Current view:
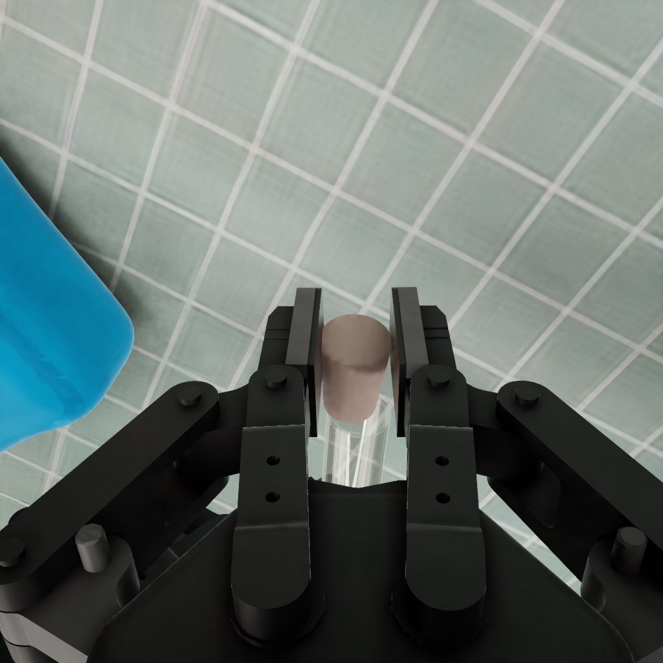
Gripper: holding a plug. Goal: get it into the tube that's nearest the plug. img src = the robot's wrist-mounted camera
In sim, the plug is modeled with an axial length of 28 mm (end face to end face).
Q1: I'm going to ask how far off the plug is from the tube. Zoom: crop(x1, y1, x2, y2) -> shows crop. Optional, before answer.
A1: crop(250, 310, 420, 480)
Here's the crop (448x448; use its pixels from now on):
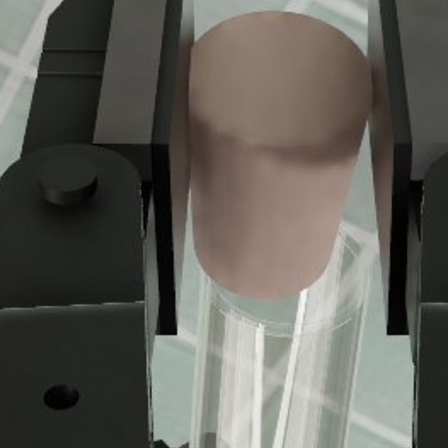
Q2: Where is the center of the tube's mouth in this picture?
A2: (286,266)
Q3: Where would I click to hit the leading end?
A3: (262,246)
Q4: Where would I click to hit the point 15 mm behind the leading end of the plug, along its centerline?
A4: (270,157)
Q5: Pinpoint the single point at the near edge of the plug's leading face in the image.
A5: (256,302)
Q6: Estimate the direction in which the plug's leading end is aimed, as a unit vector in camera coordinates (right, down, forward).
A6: [-0.04, 0.70, 0.71]
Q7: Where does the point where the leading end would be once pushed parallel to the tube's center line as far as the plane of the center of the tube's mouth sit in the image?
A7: (261,262)
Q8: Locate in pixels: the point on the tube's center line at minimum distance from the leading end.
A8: (288,251)
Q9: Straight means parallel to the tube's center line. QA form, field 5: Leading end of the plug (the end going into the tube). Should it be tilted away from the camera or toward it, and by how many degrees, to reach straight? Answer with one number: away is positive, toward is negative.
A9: -6.6°
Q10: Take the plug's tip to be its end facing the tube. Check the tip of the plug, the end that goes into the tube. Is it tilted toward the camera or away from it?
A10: Away from it
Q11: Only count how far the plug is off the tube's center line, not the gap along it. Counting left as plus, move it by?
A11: -2.9 mm
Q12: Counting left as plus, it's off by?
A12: 2.9 mm
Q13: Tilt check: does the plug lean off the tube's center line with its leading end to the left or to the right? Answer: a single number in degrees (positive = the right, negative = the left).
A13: -0.1
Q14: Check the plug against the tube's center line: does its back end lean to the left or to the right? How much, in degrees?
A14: 0.1° right
